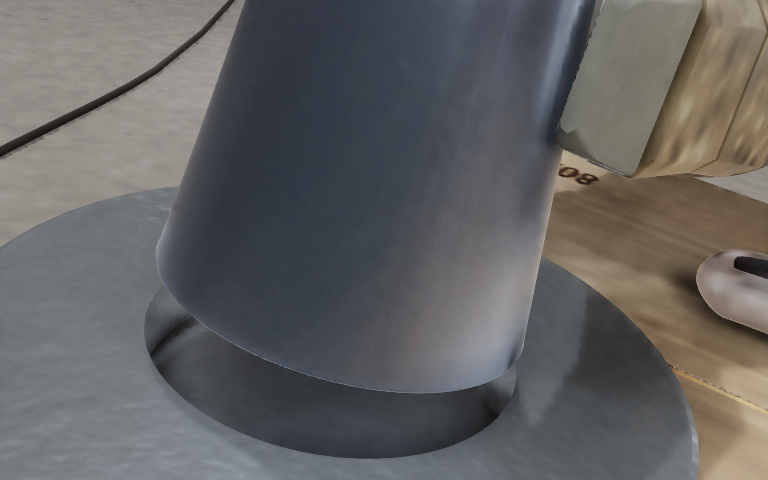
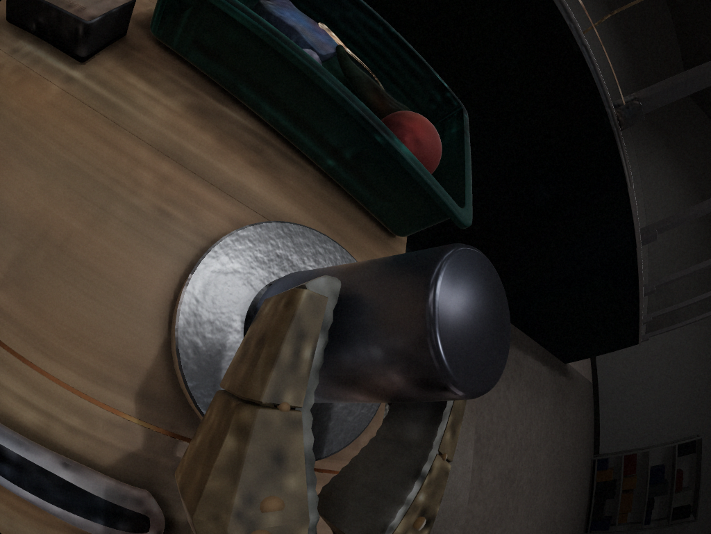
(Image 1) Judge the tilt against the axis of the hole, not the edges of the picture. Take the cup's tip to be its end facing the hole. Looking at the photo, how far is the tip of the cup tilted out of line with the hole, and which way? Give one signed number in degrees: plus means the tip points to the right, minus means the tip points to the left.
-5°
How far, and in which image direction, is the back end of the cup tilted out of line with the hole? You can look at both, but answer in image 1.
5° to the right
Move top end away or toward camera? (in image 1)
toward
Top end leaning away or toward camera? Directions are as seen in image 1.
away
